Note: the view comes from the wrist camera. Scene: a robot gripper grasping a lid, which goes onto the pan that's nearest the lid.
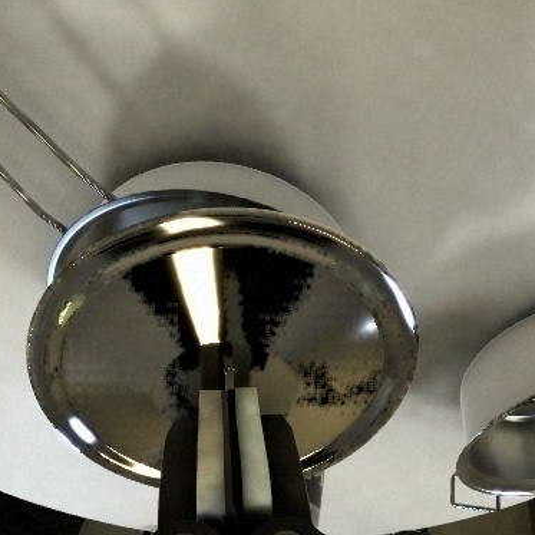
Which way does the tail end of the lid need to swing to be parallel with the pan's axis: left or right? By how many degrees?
Left, 10°

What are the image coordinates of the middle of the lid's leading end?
x=237, y=387

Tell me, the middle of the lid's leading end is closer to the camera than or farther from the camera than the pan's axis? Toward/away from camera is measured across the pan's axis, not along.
Closer

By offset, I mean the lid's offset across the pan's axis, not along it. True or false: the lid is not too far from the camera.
True

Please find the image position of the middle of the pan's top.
x=205, y=333

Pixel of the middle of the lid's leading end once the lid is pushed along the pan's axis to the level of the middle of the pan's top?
x=248, y=322

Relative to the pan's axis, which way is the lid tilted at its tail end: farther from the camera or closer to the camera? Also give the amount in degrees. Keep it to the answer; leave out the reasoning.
Closer, 12°

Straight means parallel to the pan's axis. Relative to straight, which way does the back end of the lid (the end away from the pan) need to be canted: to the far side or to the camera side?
Far side
